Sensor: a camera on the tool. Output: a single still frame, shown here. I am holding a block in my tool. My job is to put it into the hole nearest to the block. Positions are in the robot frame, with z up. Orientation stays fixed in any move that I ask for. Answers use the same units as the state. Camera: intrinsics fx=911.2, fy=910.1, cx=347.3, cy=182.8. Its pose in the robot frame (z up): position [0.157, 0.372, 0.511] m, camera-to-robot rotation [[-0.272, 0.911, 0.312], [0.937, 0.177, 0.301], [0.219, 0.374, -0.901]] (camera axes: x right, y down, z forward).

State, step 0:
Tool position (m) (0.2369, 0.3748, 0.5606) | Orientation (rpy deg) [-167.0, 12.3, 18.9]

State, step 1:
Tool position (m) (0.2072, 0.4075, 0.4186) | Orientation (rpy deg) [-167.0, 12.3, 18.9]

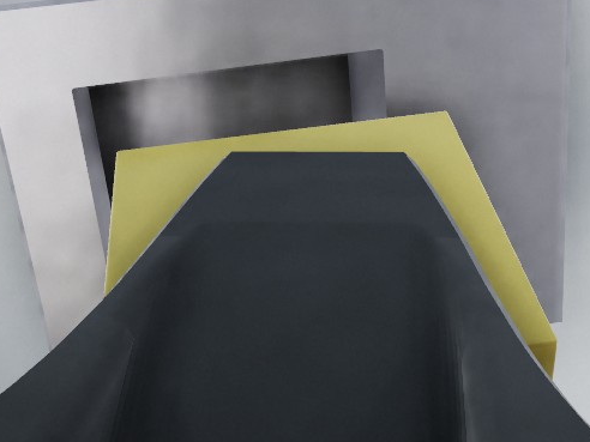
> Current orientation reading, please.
[-167.0, 12.3, 18.9]
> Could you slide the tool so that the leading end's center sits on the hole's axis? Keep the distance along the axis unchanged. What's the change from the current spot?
(-0.0016, -0.0058, 0.0000)
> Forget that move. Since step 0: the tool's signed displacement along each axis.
(-0.0297, 0.0327, -0.1420)
